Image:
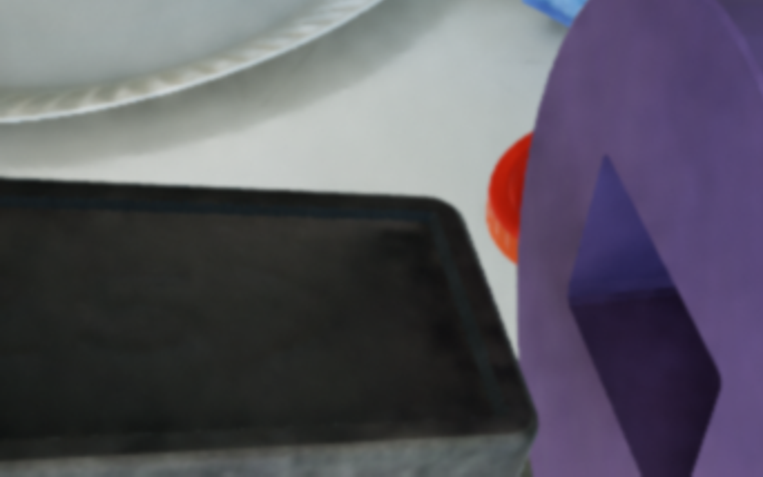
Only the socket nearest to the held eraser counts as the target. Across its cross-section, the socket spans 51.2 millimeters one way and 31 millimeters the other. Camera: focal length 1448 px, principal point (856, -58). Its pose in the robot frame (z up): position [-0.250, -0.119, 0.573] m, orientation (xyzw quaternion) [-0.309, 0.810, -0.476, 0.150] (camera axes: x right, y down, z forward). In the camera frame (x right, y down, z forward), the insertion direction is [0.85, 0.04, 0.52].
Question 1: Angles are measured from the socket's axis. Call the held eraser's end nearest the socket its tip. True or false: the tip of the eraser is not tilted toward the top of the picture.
True

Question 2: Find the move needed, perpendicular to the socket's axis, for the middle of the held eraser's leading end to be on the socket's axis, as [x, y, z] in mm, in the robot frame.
[0.4, -1.6, 4.8]

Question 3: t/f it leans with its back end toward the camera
true

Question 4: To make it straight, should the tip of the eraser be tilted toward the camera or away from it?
The tip should be tilted 5° toward the camera.

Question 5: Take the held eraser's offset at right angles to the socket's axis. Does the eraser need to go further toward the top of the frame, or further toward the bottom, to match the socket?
Further toward the top

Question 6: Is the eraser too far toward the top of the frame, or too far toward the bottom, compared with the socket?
Too far toward the bottom

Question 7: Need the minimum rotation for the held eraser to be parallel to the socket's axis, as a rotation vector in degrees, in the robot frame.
[-7, 3, 0]

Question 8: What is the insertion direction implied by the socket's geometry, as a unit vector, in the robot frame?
[-0.38, -0.89, -0.25]

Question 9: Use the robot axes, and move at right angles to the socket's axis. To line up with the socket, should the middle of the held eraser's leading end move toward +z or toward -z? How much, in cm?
+z, 0.5 cm

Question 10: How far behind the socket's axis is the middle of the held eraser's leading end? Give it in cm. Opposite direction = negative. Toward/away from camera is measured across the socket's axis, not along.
0.3

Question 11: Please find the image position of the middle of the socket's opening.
(635, 334)

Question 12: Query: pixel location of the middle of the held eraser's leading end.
(469, 384)

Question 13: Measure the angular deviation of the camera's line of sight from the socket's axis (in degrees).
67 deg

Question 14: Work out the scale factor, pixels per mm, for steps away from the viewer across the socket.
2.6

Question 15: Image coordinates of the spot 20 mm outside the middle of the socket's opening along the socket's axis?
(506, 348)

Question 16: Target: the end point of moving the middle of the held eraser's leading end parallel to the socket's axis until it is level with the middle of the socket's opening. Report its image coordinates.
(630, 364)

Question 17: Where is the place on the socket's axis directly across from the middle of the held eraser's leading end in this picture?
(474, 352)

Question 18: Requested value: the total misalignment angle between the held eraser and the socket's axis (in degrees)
7 deg
